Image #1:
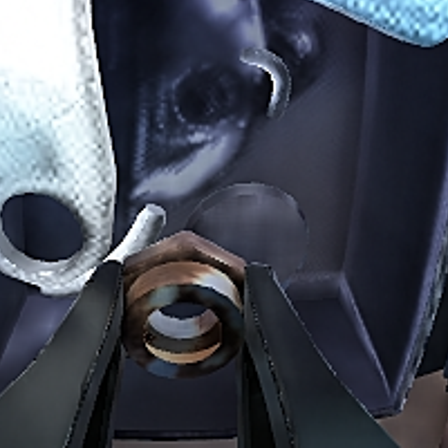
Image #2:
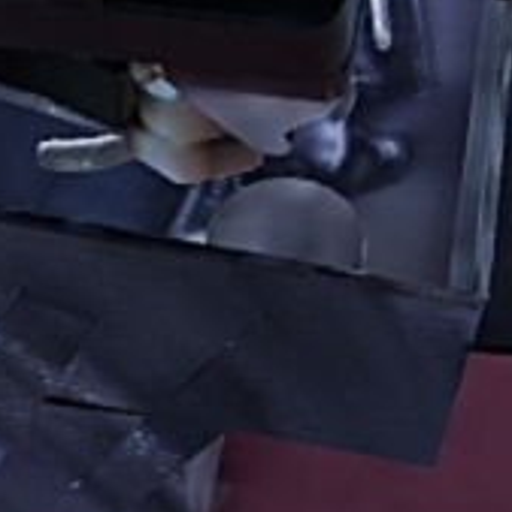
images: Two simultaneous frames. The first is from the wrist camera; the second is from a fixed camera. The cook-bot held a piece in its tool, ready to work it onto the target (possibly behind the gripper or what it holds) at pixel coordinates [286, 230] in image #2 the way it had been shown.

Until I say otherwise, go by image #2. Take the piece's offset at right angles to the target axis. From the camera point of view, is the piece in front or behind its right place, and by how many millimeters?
Behind, 6.3 mm
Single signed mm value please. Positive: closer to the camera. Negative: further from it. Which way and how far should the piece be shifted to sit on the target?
6.3
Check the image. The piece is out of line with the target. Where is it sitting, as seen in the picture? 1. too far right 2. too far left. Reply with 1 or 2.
2
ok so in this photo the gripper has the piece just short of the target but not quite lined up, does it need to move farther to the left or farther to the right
farther to the right
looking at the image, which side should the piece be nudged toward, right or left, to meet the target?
right
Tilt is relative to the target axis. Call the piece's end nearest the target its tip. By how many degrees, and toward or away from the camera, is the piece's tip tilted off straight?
5 degrees, toward the camera.
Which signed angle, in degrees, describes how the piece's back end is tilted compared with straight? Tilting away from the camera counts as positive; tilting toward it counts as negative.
+5°
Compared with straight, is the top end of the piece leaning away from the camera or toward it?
Away
